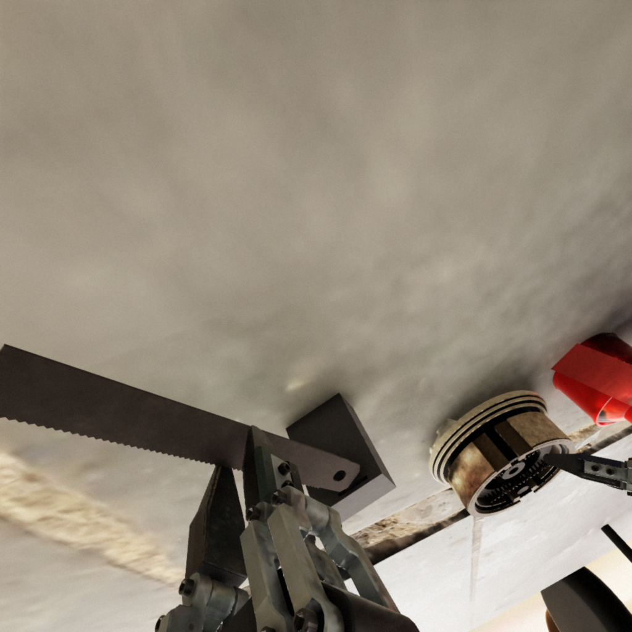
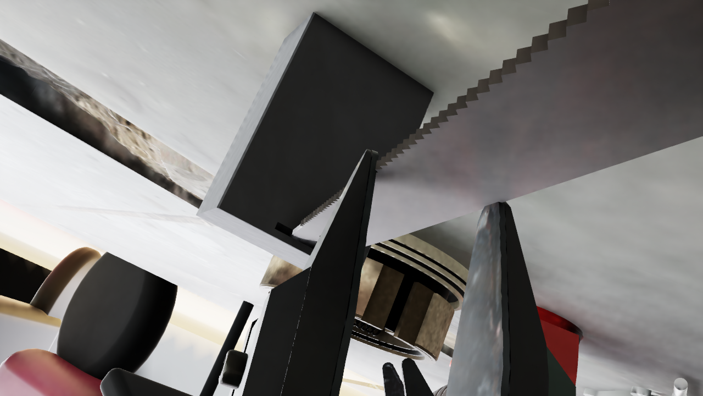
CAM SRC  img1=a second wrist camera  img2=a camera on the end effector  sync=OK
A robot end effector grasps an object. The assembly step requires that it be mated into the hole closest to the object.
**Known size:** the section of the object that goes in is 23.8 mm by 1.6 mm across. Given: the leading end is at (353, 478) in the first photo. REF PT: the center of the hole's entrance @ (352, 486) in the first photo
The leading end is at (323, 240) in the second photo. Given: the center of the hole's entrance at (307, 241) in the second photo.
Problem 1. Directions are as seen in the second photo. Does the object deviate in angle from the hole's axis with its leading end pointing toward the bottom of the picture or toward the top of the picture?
down
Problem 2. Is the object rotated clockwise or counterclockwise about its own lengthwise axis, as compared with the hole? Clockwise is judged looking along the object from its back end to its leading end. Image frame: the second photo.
counterclockwise
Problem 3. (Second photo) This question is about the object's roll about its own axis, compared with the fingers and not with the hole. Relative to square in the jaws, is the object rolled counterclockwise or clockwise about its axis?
counterclockwise
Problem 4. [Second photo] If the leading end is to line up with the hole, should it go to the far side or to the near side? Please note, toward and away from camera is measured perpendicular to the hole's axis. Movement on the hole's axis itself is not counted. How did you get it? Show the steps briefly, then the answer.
The second photo: leading end at (323, 240), hole at (307, 241)
The first photo: leading end at (353, 478), hole at (352, 486)
Let g be the gap along the axis, d the offset away from the second photo's camera, and s the offset downward in the second photo
s ≈ 0.3 mm
In the second photo it looks 5.5 mm out along the axis: 0.38 g + 0.93 d = 5.5
In the first photo it looks 2.4 mm out along the axis: 0.48 g + 0.1 d - 0.87 s = 2.4
Solving: g = 4.7 mm, d = 4.0 mm
So: near side
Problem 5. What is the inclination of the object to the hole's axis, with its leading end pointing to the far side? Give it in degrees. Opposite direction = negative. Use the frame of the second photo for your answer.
12
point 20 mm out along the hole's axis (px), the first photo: (340, 476)
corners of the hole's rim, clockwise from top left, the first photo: (337, 494), (366, 475), (367, 478), (338, 497)
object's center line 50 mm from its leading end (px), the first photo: (308, 466)
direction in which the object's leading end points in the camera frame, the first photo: [0.61, 0.43, 0.66]
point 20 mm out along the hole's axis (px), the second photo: (331, 238)
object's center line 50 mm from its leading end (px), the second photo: (358, 223)
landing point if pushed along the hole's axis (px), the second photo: (318, 241)
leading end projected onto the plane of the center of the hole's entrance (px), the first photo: (355, 480)
